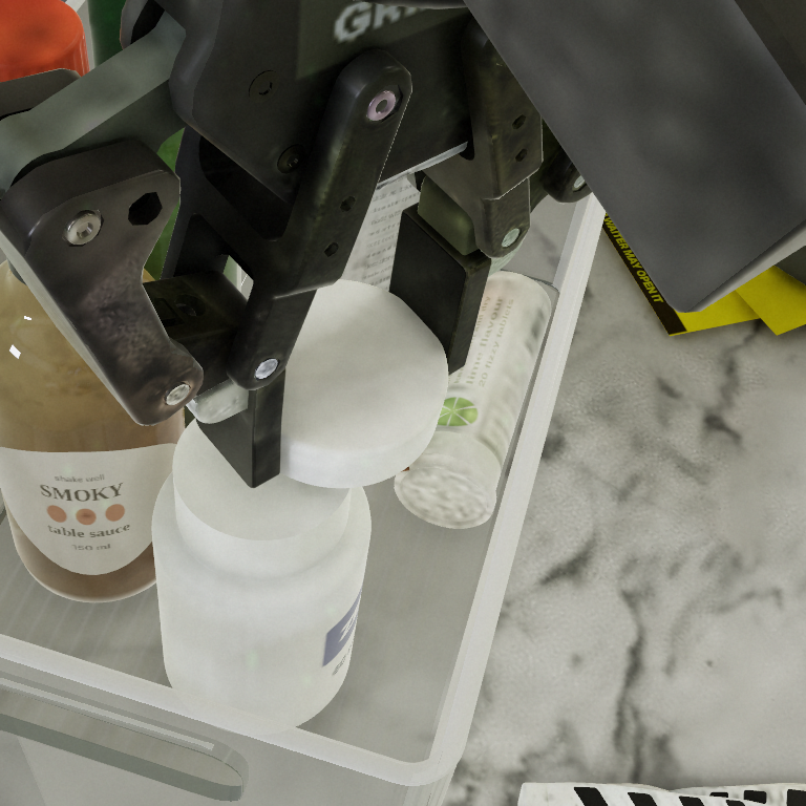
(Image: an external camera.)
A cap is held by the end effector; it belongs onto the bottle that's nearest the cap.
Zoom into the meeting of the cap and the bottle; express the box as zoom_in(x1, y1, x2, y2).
zoom_in(110, 200, 590, 680)
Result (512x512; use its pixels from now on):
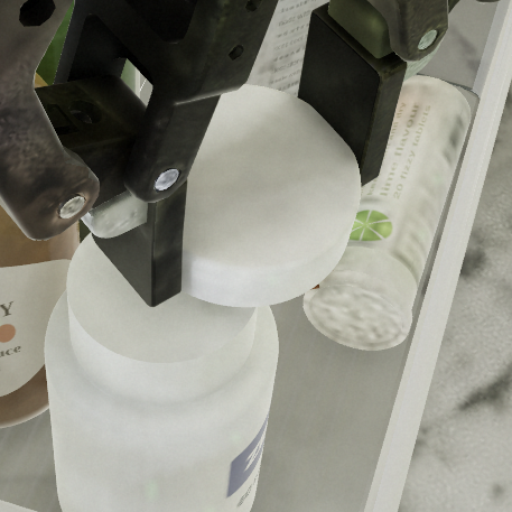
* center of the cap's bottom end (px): [239, 210]
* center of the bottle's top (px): [164, 280]
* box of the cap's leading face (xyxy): [124, 120, 349, 308]
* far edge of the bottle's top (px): [170, 203]
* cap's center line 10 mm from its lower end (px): [244, 182]
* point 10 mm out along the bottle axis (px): [164, 252]
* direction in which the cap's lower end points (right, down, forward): [-0.15, 0.56, 0.82]
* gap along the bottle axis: 14.3 mm
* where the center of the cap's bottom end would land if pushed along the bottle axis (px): [235, 250]
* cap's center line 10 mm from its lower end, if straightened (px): [241, 179]
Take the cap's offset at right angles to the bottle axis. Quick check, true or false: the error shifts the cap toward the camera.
False
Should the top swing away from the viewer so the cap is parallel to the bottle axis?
yes
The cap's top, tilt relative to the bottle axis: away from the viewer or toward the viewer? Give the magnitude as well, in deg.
toward, 3 deg
